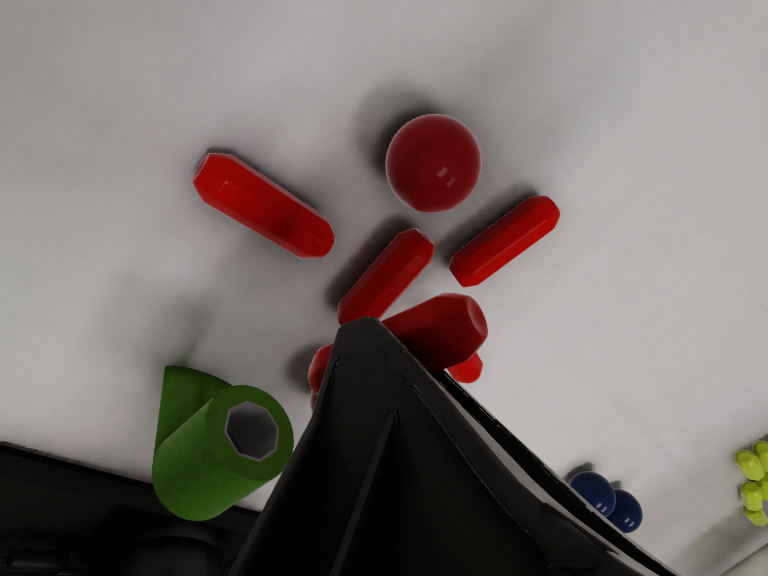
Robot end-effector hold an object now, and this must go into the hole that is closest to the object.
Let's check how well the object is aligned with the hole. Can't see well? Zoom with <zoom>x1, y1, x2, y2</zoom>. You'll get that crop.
<zoom>150, 170, 510, 530</zoom>
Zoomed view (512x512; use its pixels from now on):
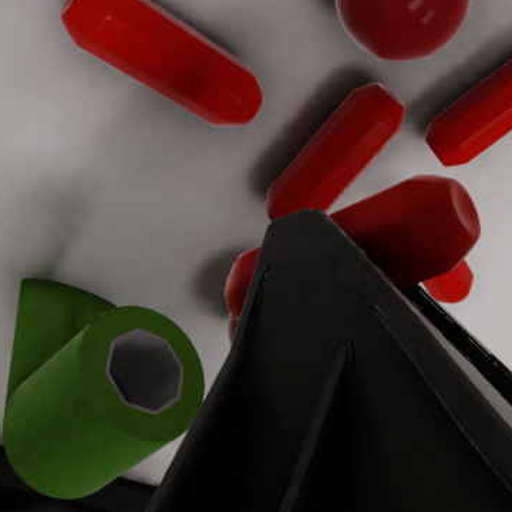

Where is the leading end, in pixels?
(243, 299)

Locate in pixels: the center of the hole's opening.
(146, 369)

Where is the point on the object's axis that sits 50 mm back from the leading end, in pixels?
(455, 212)

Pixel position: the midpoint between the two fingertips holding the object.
(360, 228)

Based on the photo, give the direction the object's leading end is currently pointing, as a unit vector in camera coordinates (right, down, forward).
[-0.79, 0.39, 0.48]

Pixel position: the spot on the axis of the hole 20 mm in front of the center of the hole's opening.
(197, 330)

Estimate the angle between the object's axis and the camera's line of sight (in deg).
50°

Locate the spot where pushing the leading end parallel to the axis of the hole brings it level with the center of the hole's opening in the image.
(148, 371)

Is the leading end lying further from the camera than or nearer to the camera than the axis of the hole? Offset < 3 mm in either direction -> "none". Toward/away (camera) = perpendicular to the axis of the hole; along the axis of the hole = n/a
none

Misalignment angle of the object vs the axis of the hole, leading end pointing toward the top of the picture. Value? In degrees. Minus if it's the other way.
12

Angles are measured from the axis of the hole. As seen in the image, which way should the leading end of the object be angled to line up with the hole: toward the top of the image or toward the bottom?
bottom

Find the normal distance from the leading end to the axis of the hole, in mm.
0.7 mm
